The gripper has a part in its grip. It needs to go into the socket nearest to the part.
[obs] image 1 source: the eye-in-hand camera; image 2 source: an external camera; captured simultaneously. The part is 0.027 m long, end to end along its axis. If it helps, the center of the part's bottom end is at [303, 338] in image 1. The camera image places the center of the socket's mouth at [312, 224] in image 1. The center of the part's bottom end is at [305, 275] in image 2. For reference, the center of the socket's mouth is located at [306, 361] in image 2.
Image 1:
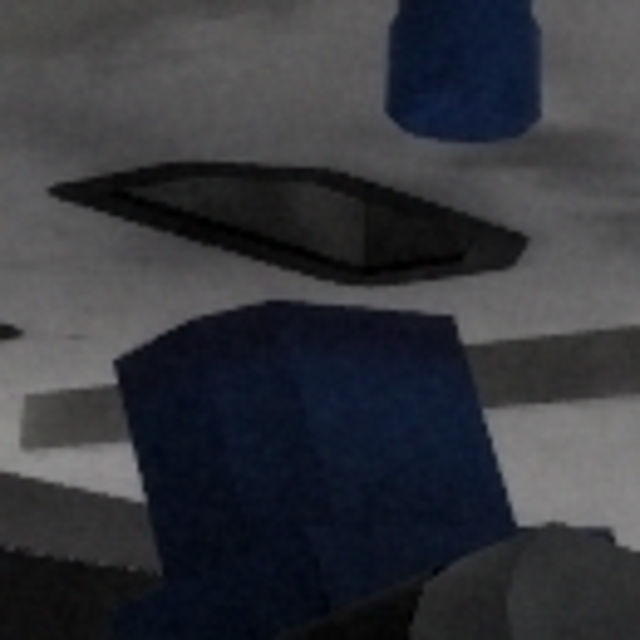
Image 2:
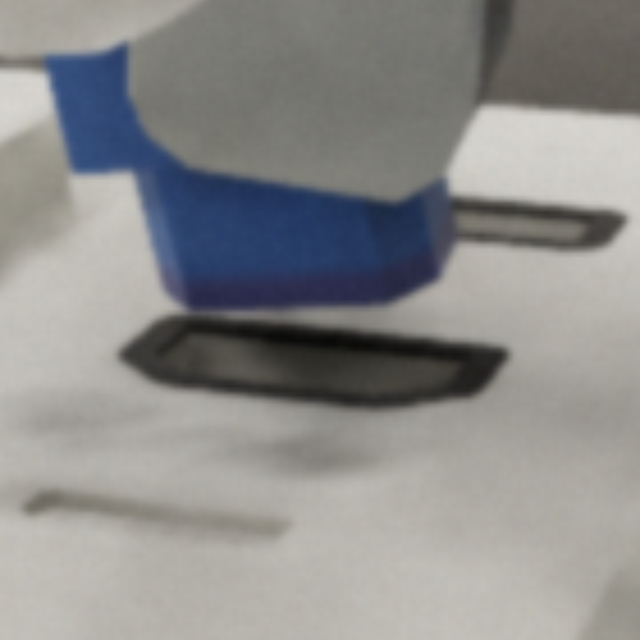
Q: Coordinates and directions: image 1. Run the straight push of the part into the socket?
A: No. Swing the part's rear end 16.8° left and 4.3° away from the camera, pivoting on its leading end. Then guide it straight in.
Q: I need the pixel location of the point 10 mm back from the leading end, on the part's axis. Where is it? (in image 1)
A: [360, 548]
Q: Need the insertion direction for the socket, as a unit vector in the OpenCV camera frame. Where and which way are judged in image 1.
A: [0.08, -0.94, 0.32]
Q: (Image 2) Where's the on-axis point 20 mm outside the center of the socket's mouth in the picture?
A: [307, 41]
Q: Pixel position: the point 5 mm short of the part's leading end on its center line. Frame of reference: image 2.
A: [288, 204]
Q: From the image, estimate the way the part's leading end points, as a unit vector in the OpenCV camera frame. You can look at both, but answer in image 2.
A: [0.23, 0.91, 0.34]
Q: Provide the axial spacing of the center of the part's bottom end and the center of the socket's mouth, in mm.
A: 5.3
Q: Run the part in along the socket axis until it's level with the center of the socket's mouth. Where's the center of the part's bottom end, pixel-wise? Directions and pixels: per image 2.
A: [305, 359]
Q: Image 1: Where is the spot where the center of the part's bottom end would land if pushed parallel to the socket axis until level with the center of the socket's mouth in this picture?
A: [307, 227]
